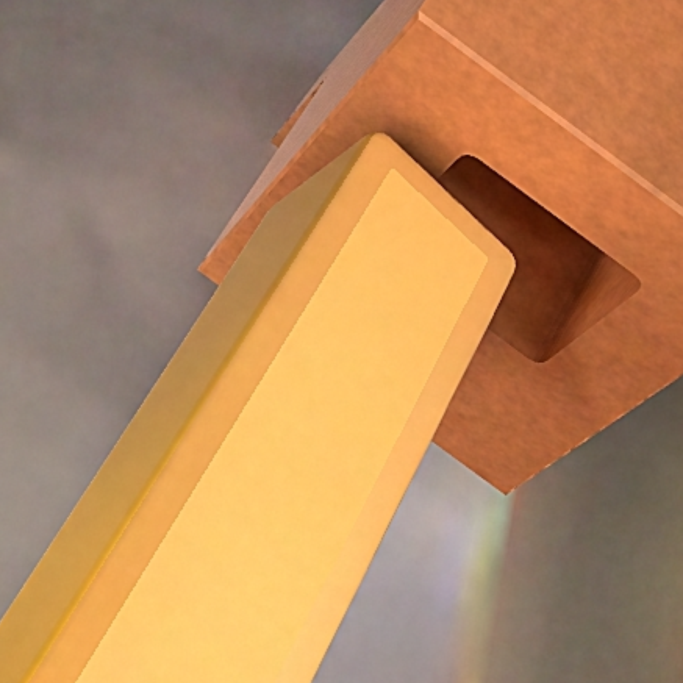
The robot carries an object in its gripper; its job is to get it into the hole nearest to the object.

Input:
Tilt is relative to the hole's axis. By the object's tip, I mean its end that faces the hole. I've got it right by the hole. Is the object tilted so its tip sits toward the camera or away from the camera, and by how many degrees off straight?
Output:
Tip away from the camera, 4°
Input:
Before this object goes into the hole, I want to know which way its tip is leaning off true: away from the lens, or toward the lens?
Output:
Away from the lens
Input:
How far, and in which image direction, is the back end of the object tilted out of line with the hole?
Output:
2° to the right
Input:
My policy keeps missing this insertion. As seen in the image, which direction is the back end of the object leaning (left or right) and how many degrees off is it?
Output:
Right, 2 degrees
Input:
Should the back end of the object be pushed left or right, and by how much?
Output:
Left, 2°
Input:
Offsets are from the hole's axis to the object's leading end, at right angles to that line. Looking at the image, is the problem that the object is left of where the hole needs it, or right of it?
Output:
It's left of it.
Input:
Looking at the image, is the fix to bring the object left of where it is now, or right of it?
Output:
The fix is to bring it right.
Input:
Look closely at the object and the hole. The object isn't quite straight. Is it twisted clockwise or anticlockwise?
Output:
clockwise
